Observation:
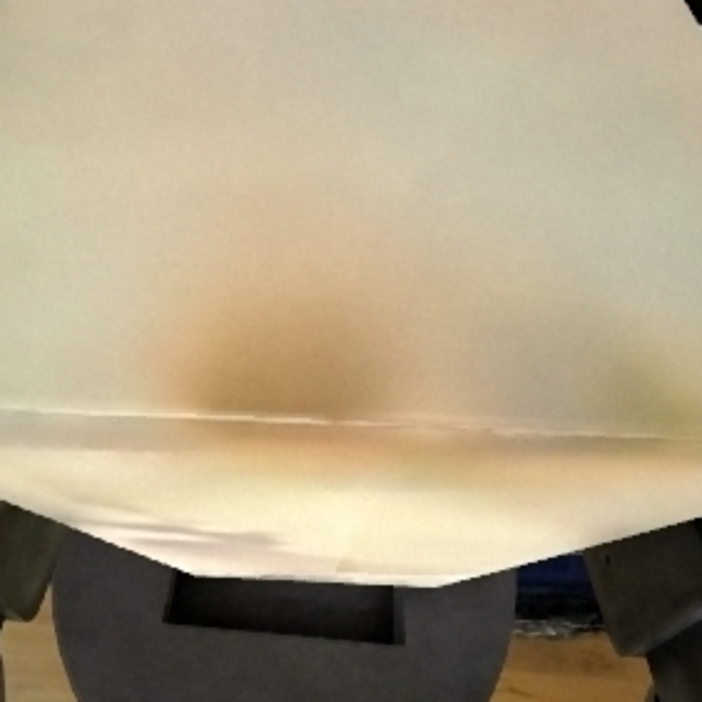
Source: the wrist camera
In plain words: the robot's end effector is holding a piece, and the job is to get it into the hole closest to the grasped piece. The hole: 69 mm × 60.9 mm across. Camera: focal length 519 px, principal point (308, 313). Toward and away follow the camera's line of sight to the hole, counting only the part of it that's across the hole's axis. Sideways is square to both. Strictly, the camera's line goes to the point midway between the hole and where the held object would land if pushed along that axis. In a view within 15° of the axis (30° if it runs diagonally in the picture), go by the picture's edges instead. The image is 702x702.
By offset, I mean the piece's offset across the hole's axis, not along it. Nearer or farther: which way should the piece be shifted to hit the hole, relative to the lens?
Nearer

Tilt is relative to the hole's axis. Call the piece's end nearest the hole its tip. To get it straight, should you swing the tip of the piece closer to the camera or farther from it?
closer

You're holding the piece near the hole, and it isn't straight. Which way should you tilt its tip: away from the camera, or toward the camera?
toward

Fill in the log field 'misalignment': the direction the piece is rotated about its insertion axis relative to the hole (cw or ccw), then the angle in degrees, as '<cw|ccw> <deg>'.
ccw 2

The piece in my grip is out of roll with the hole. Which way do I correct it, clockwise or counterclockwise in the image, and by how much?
Clockwise, by 2°.

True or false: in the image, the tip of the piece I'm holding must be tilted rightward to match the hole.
False

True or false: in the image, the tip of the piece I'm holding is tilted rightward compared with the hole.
True

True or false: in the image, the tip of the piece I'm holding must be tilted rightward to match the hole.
False
